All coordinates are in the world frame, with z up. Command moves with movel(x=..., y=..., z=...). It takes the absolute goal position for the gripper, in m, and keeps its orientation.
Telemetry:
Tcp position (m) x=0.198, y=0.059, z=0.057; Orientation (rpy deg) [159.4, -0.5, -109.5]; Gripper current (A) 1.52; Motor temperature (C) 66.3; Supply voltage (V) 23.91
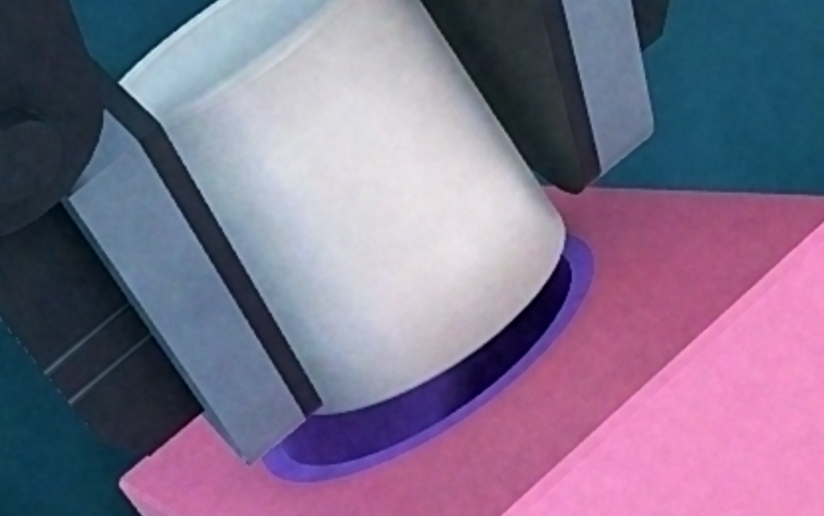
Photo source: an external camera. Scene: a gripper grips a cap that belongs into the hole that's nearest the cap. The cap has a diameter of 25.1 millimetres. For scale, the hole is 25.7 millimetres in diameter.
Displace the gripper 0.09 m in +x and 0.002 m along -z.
movel(x=0.288, y=0.059, z=0.055)
